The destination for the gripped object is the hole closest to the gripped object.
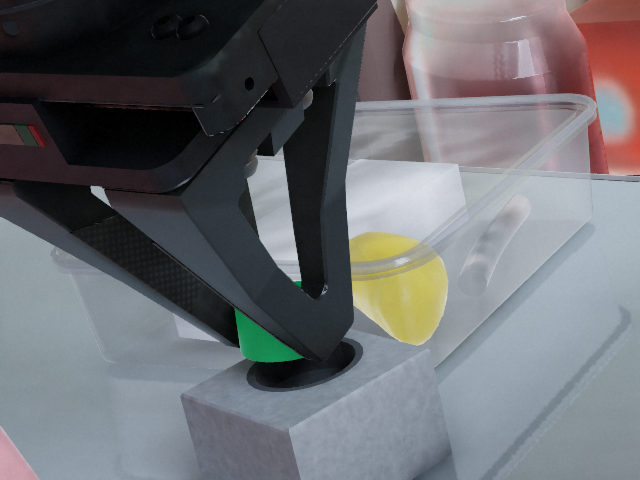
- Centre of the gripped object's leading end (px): x=287, y=345
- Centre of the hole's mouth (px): x=304, y=363
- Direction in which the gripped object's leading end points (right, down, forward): [0.12, 0.96, 0.27]
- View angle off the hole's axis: 67°
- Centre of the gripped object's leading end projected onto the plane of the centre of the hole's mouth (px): x=291, y=360
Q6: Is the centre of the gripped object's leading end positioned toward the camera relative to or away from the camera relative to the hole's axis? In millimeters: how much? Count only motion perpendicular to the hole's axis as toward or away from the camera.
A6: 3.6 mm away
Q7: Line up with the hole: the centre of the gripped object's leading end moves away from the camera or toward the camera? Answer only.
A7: Toward
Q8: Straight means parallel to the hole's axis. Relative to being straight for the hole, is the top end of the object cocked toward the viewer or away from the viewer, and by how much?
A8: Away from the viewer, 4°
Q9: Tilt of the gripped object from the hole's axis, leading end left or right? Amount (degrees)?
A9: 6° left
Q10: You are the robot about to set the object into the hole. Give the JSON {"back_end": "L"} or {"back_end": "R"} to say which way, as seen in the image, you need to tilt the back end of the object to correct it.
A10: {"back_end": "L"}
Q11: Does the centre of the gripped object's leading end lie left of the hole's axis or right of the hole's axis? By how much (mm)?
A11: 2.8 mm left
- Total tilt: 7°
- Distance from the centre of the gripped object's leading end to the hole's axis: 4.5 mm
